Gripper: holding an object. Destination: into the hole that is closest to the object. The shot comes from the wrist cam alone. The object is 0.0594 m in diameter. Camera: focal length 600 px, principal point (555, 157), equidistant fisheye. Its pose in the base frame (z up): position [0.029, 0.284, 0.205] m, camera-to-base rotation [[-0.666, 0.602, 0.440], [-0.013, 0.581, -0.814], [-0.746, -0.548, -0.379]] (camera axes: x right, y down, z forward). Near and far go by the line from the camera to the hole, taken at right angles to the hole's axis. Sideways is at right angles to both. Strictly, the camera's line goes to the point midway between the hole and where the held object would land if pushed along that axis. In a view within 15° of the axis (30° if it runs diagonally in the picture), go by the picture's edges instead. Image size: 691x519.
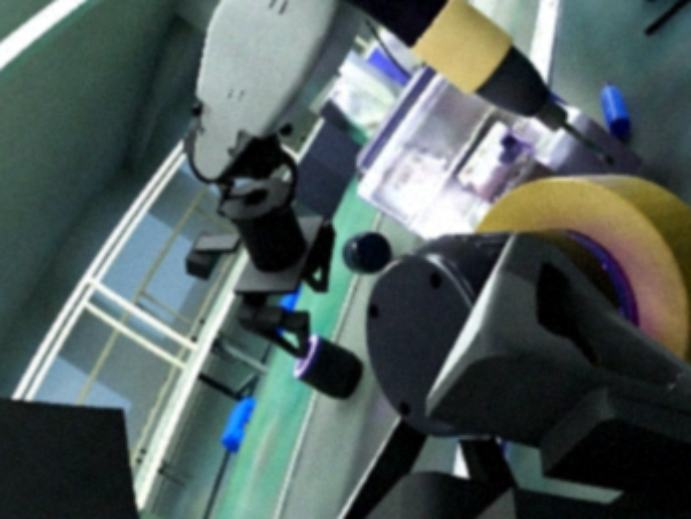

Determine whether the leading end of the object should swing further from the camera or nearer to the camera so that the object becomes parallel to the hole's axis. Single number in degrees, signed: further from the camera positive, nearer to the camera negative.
+1
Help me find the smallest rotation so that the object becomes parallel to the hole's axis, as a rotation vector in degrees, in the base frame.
[-3, 0, 0]
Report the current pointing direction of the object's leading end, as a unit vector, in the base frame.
[0.00, -0.64, -0.77]
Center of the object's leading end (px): (559, 312)
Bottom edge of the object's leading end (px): (587, 389)
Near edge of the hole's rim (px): (631, 285)
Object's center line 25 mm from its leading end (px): (513, 324)
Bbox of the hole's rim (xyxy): [494, 228, 638, 394]
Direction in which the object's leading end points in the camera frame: [0.58, 0.05, 0.81]
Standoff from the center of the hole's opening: 2.2 mm
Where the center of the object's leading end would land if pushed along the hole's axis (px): (563, 310)
